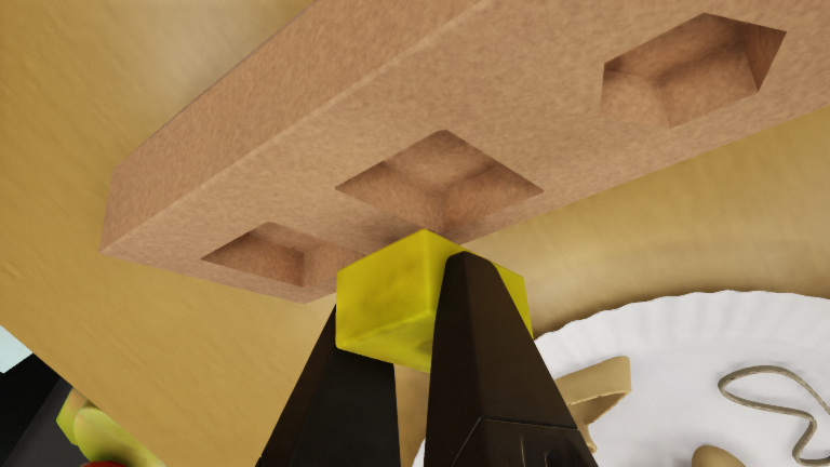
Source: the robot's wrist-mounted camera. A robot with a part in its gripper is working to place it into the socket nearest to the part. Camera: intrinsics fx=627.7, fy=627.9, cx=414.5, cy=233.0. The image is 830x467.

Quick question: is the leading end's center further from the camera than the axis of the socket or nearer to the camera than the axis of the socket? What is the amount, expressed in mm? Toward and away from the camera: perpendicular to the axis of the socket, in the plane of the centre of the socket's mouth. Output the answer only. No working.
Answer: further, 15.3 mm
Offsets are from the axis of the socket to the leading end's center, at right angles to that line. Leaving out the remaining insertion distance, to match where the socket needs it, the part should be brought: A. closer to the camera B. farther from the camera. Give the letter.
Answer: A
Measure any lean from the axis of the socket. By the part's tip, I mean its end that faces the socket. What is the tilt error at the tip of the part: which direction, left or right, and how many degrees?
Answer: Right, 3.0°
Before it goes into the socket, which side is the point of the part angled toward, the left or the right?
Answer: It's angled toward the right.
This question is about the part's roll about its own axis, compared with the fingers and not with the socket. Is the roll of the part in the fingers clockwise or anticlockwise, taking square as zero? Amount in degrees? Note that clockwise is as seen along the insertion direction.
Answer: anticlockwise, 2.8°
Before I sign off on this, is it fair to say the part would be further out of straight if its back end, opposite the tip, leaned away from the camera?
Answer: No
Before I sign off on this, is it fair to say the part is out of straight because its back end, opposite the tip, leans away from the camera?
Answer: No
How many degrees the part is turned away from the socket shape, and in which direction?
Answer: 3.2° counterclockwise
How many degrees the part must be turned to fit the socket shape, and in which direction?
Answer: 3.2° clockwise
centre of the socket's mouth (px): (441, 189)
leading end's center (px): (431, 271)
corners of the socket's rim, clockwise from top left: (330, 188), (443, 127), (547, 191), (440, 234)
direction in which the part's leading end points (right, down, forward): [0.01, -0.88, 0.48]
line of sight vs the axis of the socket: 62.1°
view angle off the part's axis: 65.1°
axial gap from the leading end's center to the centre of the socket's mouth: 11.8 mm
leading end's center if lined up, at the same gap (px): (445, 243)
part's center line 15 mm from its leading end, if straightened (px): (435, 339)
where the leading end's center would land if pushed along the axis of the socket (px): (428, 222)
